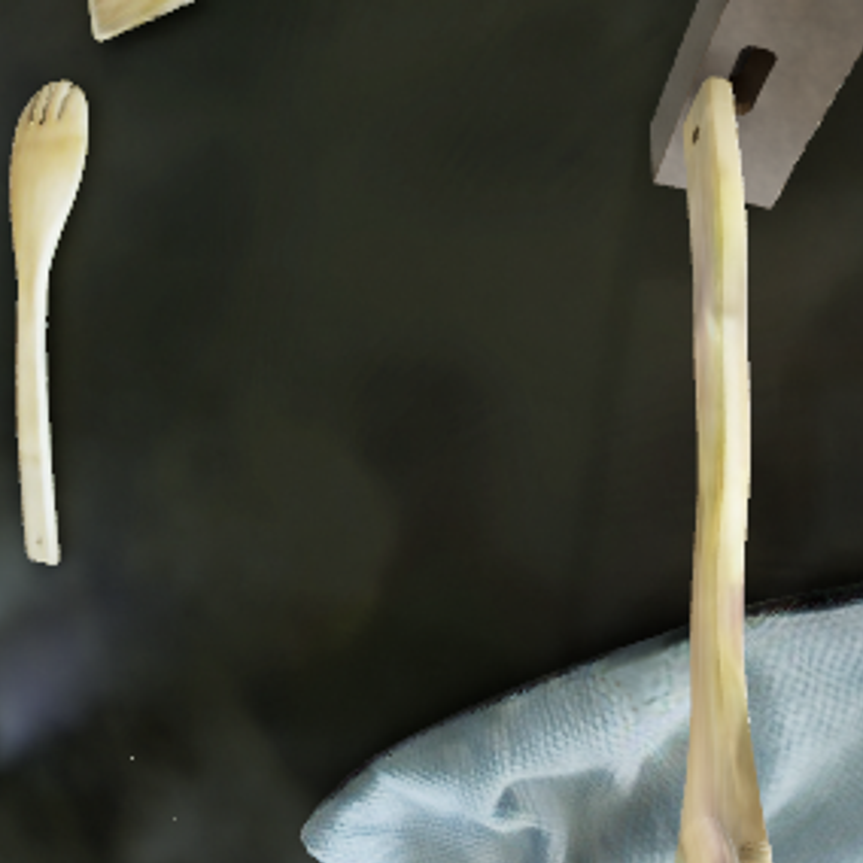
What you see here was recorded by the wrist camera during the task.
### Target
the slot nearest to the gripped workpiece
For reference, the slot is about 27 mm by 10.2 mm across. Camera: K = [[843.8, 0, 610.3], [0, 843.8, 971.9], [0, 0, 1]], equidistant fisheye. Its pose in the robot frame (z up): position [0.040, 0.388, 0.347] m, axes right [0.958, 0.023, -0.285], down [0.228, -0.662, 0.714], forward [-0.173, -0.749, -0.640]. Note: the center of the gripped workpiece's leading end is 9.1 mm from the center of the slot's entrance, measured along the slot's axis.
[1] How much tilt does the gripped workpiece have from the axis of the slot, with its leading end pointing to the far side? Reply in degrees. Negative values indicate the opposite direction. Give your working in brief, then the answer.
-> Leading end at (706,101)
50 mm back along its center line: (712,215)
If it were straight, that would be at (718,194)
The difference has a component of 22.1 px to the far side
At about 2.84 px/mm, that's 22.1 / 2.84 = 7.8 mm
Its tail end leans asin(7.8 / 50) = 9° that way, so its leading end points to the near side
So: -9
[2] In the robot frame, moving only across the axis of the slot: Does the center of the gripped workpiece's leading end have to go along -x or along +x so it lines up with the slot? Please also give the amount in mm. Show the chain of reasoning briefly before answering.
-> Move right ≈ 11.7 mm, along [0.97, 0.18, -0.14]
Move to the far side ≈ -1.1 mm, along [0.04, -0.73, -0.68]
x: 11.7 × 0.97 + -1.1 × 0.04 = 11.3 mm
So: 11.3 mm +x
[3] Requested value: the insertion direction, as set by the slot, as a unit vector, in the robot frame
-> [-0.22, 0.66, -0.72]
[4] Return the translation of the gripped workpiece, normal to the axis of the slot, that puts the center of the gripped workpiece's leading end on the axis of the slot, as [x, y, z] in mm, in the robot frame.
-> [11.4, 3.0, -0.8]
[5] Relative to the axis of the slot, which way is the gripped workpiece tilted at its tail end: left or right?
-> Left
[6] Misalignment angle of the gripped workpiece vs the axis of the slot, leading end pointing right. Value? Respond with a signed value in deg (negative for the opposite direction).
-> 3
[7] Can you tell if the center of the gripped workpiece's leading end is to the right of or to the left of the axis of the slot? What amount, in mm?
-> 11.7 mm left
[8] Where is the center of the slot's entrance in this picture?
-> (746,81)
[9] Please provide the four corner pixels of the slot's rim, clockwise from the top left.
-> (744,43), (779,52), (747,118), (713,109)
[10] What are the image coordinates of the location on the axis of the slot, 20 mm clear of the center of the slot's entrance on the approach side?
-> (752,112)
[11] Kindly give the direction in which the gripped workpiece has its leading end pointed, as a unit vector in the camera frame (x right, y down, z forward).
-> [0.02, -0.99, -0.16]
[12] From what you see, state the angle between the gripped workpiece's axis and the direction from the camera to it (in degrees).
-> 40
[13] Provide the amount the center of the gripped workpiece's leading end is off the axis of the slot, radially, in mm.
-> 11.8
